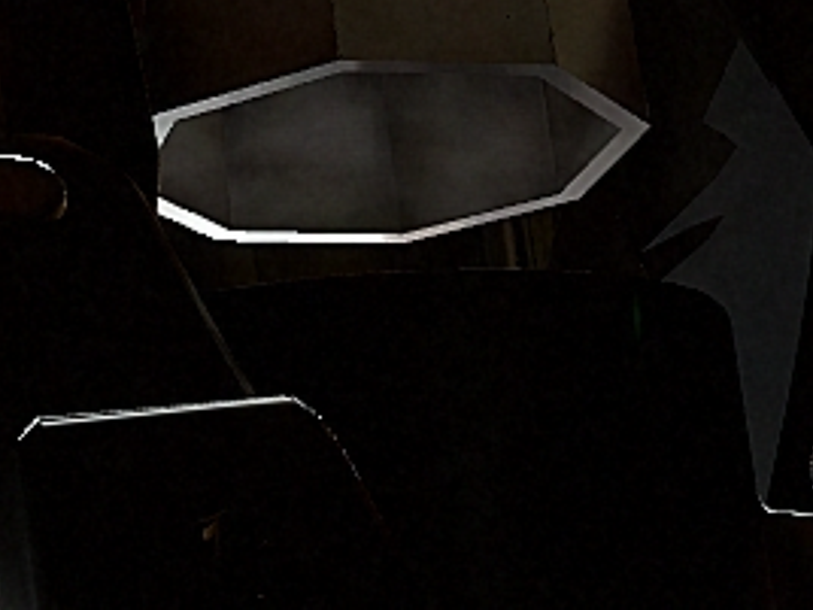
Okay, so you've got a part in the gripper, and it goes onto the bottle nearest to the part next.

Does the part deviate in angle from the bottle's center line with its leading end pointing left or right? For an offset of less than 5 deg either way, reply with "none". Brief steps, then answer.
Leading end at (400, 324)
10 mm back along its center line: (417, 512)
If it were straight, that would be at (422, 507)
The difference has a component of 5.8 px left
At about 18.95 px/mm, that's 5.8 / 18.95 = 0.3 mm
Its tail end leans asin(0.3 / 10) = 2° that way, so its leading end points right
Final answer: none
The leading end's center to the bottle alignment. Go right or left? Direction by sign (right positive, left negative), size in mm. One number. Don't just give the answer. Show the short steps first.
Leading end at (400, 324), bottle at (376, 158)
Gap along the axis ≈ 9.4 mm
Pushed straight on, it lands at (381, 162)
Its miss has a component of 4.4 px right
Scale that way ≈ 17.89 px/mm
Offset = 4.4 / 17.89 = 0.2 mm
Final answer: -0.2
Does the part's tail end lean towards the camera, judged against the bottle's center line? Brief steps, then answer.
Leading end at (400, 324)
10 mm back along its center line: (417, 512)
If it were straight, that would be at (422, 507)
The difference has a component of 5.6 px away from the camera
At about 4.41 px/mm, that's 5.6 / 4.41 = 1.3 mm
Its tail end leans asin(1.3 / 10) = 7° that way, so its leading end points towards the camera
Final answer: No
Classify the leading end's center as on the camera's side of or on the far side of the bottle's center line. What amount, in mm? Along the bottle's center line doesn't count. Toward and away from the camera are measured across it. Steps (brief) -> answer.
Leading end at (400, 324), bottle at (376, 158)
Gap along the axis ≈ 9.4 mm
Pushed straight on, it lands at (381, 162)
Its miss has a component of 4.4 px away from the camera
Scale that way ≈ 6.11 px/mm
Offset = 4.4 / 6.11 = 0.7 mm
Final answer: Far side, 0.7 mm
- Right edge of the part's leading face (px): (734, 306)
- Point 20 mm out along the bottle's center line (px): (419, 516)
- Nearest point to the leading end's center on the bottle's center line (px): (395, 320)
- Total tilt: 8 deg
